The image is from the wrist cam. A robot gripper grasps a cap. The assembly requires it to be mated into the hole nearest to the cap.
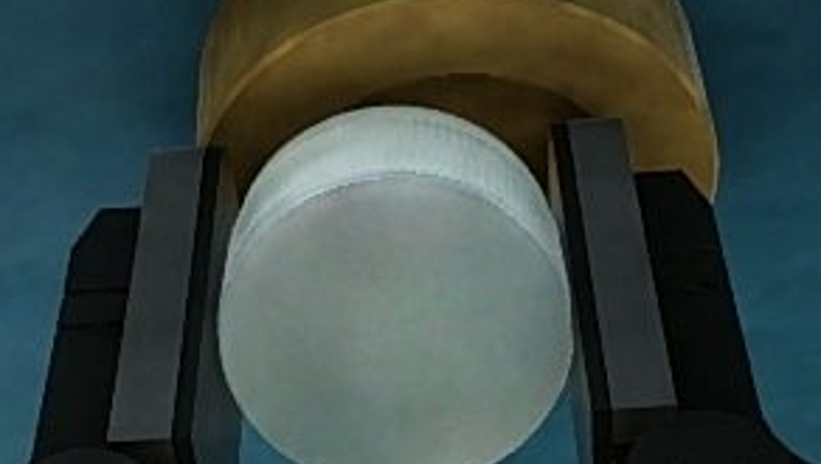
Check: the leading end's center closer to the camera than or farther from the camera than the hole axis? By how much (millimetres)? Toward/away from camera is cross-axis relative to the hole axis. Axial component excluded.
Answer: 0.5 mm closer

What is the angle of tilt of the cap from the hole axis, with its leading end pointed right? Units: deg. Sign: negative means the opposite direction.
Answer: 0.9

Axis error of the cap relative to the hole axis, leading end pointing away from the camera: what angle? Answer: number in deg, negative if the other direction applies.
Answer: 21.5

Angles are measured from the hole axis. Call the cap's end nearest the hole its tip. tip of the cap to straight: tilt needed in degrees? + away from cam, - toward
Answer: -21.5°
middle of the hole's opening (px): x=457, y=196
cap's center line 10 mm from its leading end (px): x=395, y=303
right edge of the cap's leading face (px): x=556, y=243
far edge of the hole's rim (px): x=463, y=304
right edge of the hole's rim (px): x=622, y=184
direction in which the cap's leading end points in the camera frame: [0.00, -0.32, 0.95]
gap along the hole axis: 7.5 mm
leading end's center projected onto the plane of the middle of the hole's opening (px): x=392, y=197
